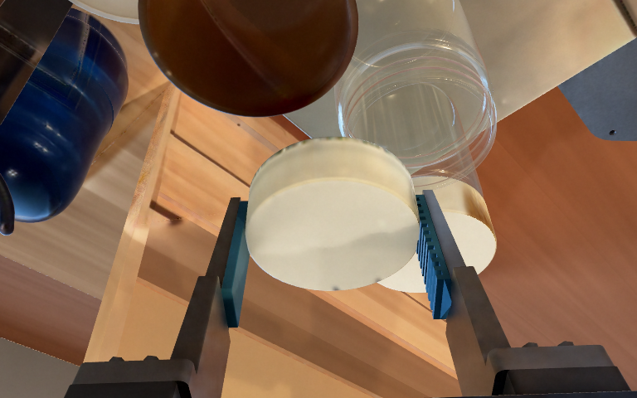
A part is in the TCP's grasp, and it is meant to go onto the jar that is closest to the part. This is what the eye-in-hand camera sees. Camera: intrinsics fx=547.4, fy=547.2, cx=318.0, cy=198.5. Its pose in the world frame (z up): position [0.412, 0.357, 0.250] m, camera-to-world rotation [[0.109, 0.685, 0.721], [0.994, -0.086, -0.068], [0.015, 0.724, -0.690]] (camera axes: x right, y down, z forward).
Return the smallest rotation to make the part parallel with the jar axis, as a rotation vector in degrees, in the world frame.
[0, 0, 0]
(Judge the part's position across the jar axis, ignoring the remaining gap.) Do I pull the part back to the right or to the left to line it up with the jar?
right
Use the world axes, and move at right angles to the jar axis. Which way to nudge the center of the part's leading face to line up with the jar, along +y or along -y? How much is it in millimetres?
34.9 mm +y
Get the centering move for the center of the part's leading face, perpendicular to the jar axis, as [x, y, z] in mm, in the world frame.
[-11.8, 34.9, 0.0]
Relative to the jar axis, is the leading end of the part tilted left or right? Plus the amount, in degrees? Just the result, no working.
0°
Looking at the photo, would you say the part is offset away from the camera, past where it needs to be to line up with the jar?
Yes
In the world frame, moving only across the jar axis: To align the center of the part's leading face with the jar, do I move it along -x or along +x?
-x
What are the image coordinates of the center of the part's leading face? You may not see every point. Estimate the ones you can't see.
(331, 199)
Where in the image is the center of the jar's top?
(420, 141)
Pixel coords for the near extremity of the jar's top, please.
(417, 78)
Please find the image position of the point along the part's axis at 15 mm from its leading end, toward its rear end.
(332, 229)
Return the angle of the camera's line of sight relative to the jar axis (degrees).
42
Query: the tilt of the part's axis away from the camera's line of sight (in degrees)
46
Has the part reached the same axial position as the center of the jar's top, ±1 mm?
No
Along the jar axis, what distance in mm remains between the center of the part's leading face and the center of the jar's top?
14.6 mm
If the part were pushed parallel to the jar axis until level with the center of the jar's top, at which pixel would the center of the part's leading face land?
(330, 172)
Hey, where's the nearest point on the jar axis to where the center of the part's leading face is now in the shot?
(426, 167)
